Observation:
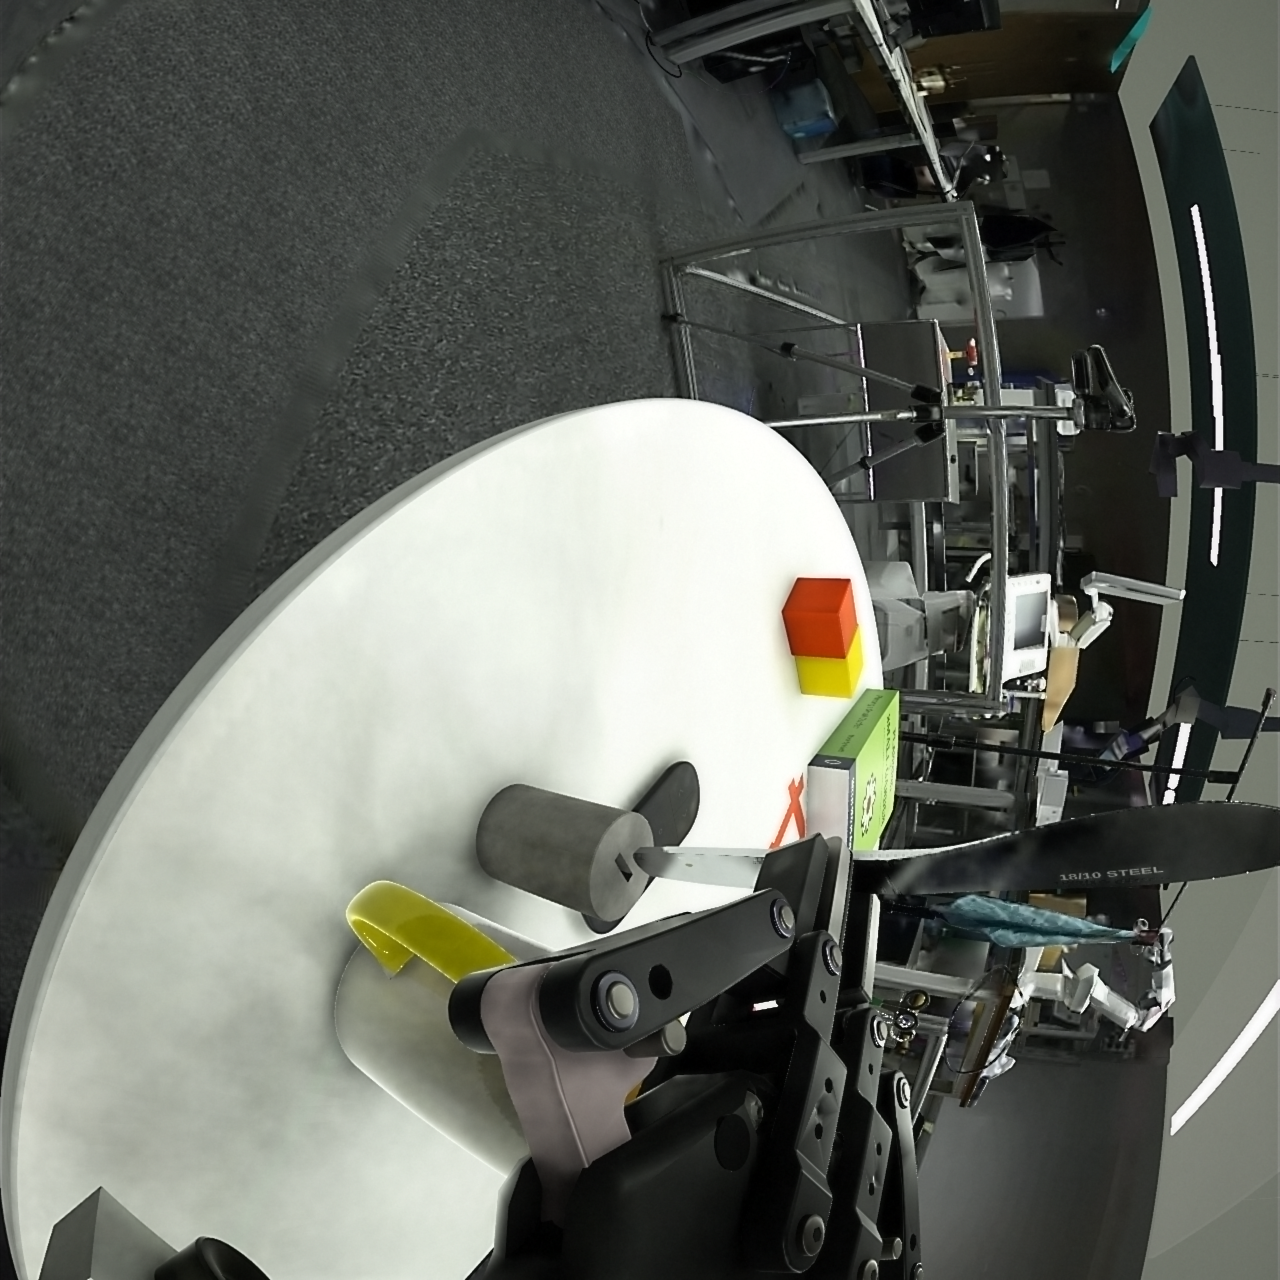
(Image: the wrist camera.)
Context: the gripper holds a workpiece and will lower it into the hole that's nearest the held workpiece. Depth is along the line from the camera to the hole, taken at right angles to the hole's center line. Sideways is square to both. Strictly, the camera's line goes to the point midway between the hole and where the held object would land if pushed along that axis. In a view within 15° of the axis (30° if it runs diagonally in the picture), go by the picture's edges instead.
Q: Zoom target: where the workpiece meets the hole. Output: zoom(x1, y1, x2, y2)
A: zoom(550, 750, 760, 960)
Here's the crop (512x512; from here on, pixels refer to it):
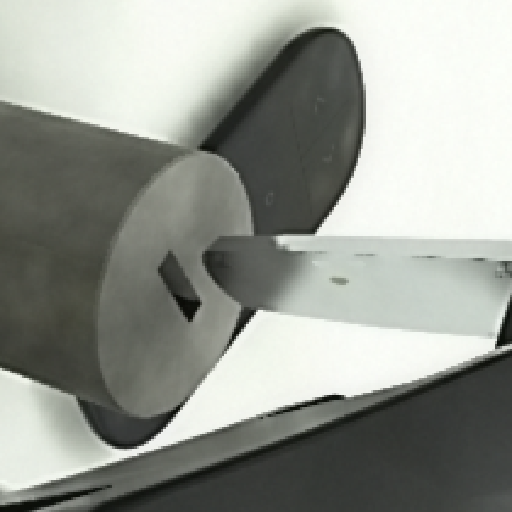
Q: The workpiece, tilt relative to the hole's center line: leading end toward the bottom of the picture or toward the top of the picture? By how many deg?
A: Down, 6°
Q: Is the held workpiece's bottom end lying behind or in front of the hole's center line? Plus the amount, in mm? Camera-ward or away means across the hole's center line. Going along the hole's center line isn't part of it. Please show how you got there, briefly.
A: Leading end at x=219, y=271, hole at x=180, y=287
Gap along the axis ≈ 3.7 mm
Pushed straight in, it lands at x=199, y=265
Its miss has a component of 12.1 px away from the viewer
Scale that way ≈ 3.24 px/mm
Offset = 12.1 / 3.24 = 3.7 mm
Answer: Behind, 3.7 mm
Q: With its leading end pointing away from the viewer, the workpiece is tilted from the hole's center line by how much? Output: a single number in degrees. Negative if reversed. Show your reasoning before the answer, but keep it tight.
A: If it were straight, the workpiece would be seen about 61° from end-on
It's seen about 33° from end-on
Its tail end leans 61 - 33 = 28° toward the viewer, so its leading end points away from the viewer
Answer: 28
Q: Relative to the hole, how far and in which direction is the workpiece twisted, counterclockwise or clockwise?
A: It's twisted 9° clockwise.
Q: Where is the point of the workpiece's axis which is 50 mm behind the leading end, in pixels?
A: x=427, y=285
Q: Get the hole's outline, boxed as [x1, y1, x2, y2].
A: [156, 248, 202, 324]
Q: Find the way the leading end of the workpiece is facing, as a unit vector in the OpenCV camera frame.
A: [-0.54, 0.24, 0.81]
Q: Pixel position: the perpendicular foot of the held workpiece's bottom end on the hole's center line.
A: x=200, y=293
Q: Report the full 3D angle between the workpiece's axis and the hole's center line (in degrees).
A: 29°
